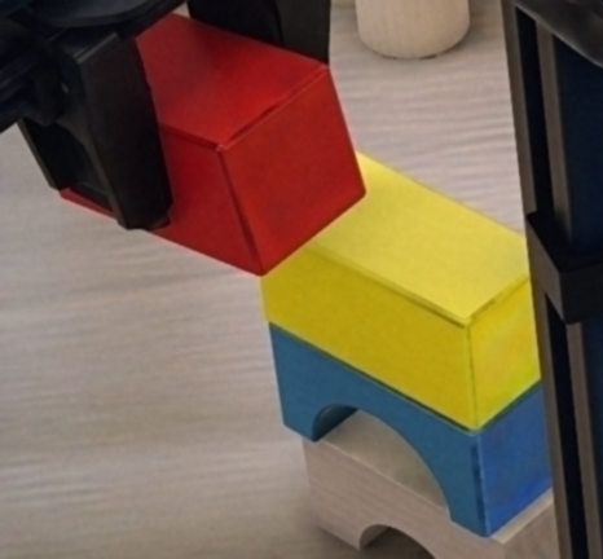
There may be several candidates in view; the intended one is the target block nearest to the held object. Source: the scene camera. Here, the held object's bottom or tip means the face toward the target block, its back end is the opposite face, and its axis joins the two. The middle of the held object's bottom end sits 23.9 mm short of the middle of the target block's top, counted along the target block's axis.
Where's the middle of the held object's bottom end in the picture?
x=212, y=196

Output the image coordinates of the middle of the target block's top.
x=403, y=231

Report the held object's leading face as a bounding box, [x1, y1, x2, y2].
[58, 119, 372, 280]

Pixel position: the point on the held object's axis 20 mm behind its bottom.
x=185, y=113

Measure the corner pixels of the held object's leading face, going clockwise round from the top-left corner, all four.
x=58, y=199, x=167, y=119, x=372, y=194, x=261, y=280

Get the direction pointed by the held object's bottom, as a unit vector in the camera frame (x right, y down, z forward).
[0.22, 0.79, 0.57]

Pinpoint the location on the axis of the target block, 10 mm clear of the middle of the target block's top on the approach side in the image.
x=399, y=193

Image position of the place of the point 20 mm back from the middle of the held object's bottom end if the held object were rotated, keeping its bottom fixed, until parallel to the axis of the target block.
x=200, y=115

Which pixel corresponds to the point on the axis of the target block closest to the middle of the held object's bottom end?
x=392, y=138

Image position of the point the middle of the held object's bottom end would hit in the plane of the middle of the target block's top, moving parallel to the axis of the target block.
x=227, y=290

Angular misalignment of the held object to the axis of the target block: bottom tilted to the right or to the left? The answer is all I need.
Right

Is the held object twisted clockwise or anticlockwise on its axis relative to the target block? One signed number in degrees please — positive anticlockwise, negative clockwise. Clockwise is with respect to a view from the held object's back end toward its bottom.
-1

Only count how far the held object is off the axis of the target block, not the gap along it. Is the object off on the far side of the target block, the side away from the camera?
No

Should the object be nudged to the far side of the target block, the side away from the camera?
Yes

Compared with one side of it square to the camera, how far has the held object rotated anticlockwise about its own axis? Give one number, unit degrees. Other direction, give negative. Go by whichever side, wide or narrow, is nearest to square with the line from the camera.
33

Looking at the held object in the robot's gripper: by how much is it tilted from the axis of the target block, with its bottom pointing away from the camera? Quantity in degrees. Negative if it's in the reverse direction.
-5

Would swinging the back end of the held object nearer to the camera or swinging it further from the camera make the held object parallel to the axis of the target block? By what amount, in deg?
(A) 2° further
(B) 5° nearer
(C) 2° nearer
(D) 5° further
B
